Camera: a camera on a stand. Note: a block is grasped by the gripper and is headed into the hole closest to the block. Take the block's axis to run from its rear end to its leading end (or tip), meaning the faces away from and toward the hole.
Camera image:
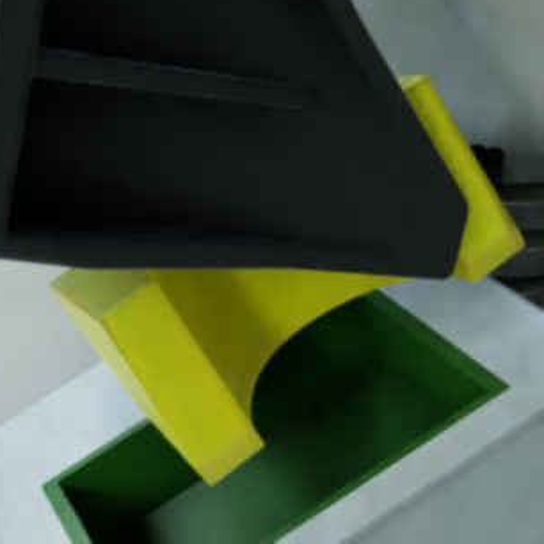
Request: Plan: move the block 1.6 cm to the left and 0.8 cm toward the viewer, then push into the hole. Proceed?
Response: No. Tilt the block's rear end 8° to the right and 13° toward the viewer, pivoting on its leading end. Turn it 2° clockwise, as seen from its rear end. Then make that move, and slide it straight in.

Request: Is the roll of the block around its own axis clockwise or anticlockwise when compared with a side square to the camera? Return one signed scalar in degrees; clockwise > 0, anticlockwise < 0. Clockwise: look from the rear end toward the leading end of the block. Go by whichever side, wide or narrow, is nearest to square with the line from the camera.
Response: -16

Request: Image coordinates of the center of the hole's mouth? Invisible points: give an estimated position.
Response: [256, 440]

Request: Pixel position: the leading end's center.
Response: [319, 336]

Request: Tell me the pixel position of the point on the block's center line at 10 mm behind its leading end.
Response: [289, 290]

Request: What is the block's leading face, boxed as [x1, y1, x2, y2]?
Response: [140, 211, 527, 488]

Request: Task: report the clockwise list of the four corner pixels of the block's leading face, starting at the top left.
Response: [140, 413], [407, 211], [527, 246], [212, 488]

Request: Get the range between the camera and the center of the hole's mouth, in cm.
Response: 18.2 cm

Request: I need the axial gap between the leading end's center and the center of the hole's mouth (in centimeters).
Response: 0.9 cm

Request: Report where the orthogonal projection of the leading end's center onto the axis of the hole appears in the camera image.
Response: [238, 404]

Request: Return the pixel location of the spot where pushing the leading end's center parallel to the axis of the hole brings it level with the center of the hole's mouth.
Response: [333, 372]
